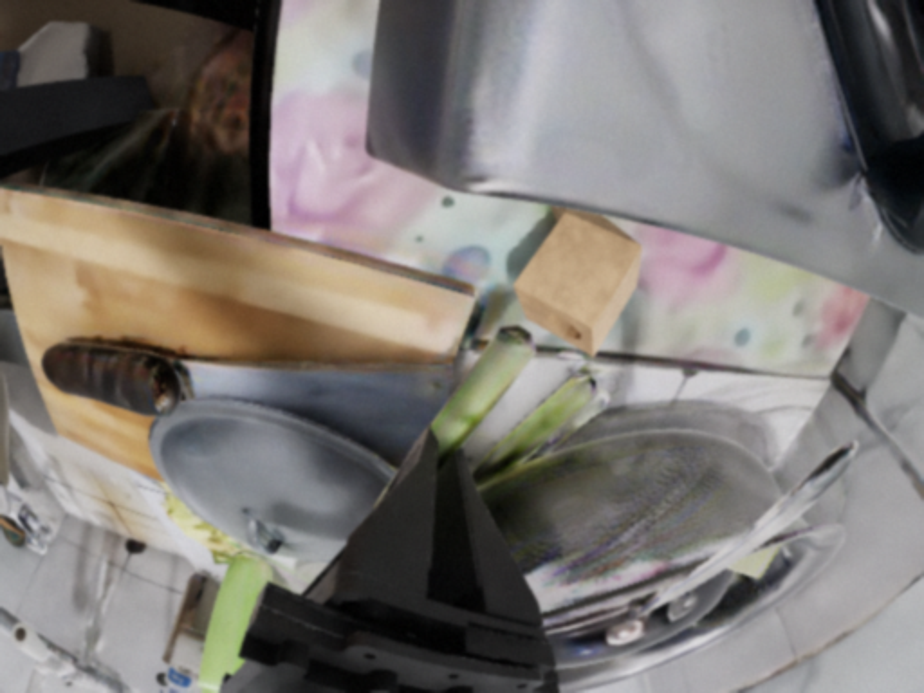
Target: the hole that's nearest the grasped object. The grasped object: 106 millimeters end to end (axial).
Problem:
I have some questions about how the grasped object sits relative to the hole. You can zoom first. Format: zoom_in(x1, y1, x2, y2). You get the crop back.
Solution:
zoom_in(400, 200, 640, 440)
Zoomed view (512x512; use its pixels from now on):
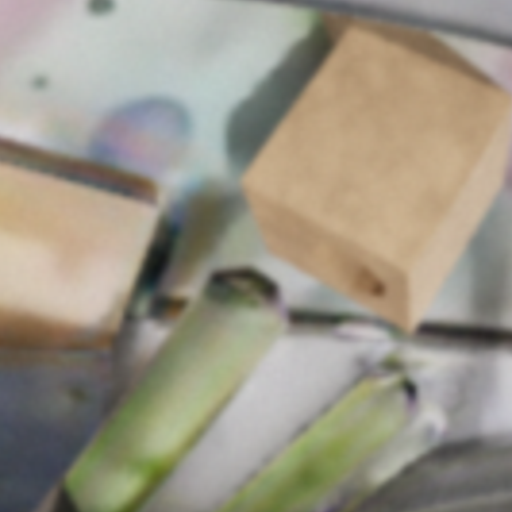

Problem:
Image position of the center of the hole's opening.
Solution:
(346, 269)

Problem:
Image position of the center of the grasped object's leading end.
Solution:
(266, 275)

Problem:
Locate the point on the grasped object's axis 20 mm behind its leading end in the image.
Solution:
(197, 371)

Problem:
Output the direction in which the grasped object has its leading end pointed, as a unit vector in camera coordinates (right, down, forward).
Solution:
[0.57, -0.81, -0.14]

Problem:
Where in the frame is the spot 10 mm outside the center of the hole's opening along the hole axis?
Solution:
(316, 313)

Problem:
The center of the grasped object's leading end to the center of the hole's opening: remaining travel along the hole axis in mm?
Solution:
11.8 mm

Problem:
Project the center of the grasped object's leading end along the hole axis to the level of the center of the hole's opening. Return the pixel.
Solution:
(304, 220)

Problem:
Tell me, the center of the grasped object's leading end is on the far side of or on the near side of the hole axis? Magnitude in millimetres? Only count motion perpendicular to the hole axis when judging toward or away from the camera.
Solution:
Unclear from this view: probably between 13.0 mm to the near side and 3.0 mm to the near side. A closer look or another angle would help.

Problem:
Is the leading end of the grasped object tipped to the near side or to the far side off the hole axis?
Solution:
near side

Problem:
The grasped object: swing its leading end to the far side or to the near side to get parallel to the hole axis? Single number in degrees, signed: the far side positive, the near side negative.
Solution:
+15

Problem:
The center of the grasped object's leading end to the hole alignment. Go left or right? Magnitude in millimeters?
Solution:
11.0 mm right

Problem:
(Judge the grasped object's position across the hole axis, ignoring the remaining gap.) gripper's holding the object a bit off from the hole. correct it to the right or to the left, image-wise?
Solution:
to the right
